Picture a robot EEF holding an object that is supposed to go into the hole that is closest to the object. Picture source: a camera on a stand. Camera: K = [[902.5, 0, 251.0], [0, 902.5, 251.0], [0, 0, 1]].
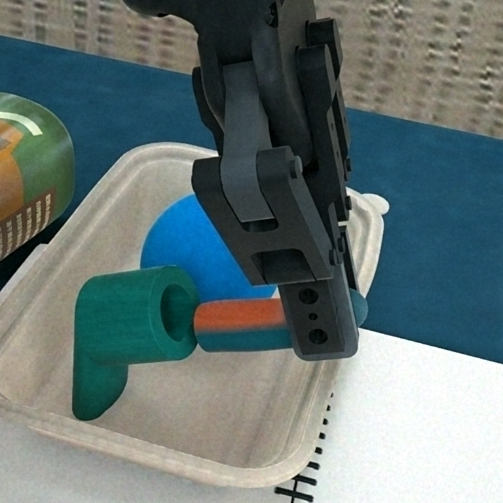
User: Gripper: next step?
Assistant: Shift the object 6.6 mm toward the top of the picture and 13.6 mm nearer to the camera. Then push it straight in.
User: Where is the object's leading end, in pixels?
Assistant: (206,327)
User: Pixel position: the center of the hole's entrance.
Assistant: (177,312)
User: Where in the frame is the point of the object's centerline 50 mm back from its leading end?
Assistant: (331,315)
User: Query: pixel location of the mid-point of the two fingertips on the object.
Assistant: (327,320)
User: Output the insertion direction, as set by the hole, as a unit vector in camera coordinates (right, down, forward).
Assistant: [-0.87, 0.13, 0.47]
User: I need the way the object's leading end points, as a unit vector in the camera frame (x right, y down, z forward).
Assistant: [-0.89, 0.12, 0.45]
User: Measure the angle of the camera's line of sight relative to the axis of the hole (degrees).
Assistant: 56.8°
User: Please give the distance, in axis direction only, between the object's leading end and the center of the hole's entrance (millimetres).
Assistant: 3.3 mm
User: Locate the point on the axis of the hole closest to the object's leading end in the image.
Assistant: (184,311)
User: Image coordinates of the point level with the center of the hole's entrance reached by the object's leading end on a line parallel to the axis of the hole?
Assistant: (199,328)
